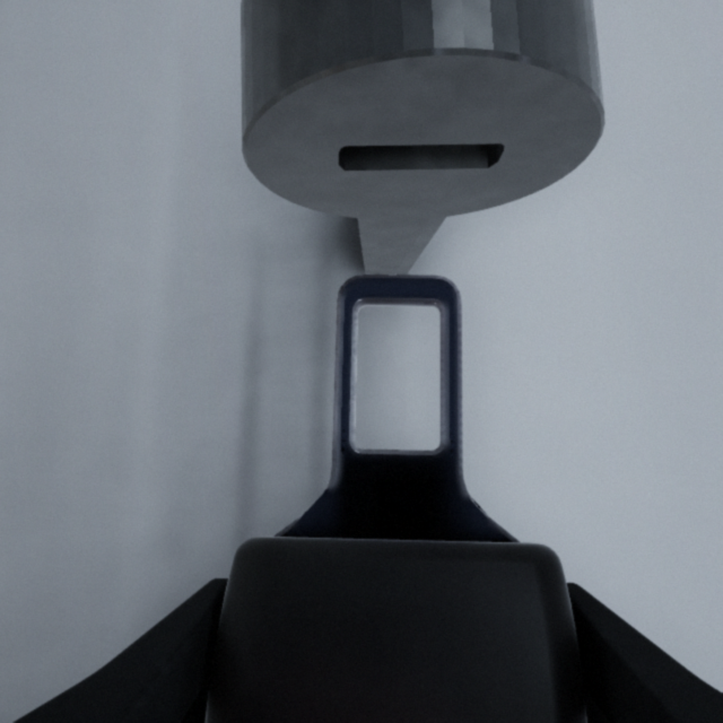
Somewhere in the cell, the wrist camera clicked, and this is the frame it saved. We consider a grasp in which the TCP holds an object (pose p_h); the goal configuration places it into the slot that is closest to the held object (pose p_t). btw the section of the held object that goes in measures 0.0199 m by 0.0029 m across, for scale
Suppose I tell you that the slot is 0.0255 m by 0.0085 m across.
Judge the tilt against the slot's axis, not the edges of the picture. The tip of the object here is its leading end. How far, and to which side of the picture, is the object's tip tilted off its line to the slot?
3° to the right
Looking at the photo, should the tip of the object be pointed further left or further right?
It should be pointed further left.
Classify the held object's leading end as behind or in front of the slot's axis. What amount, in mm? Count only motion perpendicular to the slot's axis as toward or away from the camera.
5.9 mm behind
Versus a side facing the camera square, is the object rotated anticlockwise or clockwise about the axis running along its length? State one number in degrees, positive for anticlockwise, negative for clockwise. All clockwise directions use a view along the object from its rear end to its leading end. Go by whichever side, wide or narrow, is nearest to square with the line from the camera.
-1
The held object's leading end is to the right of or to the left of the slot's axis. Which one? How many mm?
4.3 mm left
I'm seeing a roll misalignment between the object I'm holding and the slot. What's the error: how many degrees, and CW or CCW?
5° CCW
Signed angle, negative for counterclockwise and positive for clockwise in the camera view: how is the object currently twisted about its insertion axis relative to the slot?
-5°
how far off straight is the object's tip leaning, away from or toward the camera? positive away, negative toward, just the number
+3°
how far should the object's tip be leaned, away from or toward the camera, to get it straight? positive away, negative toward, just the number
-3°
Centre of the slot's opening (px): (420, 157)
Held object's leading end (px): (399, 276)
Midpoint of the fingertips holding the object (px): (392, 611)
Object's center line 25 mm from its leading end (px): (397, 431)
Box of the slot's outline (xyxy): [338, 143, 503, 170]
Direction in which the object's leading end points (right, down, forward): [0.02, -0.98, 0.21]
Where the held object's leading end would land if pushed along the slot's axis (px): (394, 175)
